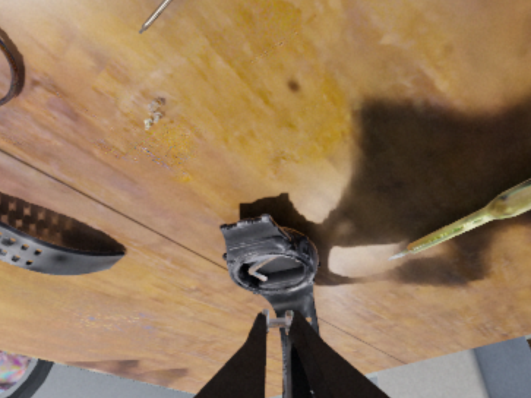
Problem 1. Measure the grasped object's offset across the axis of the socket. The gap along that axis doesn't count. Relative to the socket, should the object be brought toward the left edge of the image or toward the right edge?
It should be brought toward the left edge.

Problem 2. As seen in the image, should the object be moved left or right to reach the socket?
Left

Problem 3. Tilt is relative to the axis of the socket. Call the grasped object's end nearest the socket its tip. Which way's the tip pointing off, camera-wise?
Away from the camera.

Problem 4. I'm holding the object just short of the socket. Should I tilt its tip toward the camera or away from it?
Toward the camera.

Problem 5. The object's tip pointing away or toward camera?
away

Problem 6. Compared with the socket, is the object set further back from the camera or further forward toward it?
Further forward

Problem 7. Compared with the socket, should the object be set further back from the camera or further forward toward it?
Further back
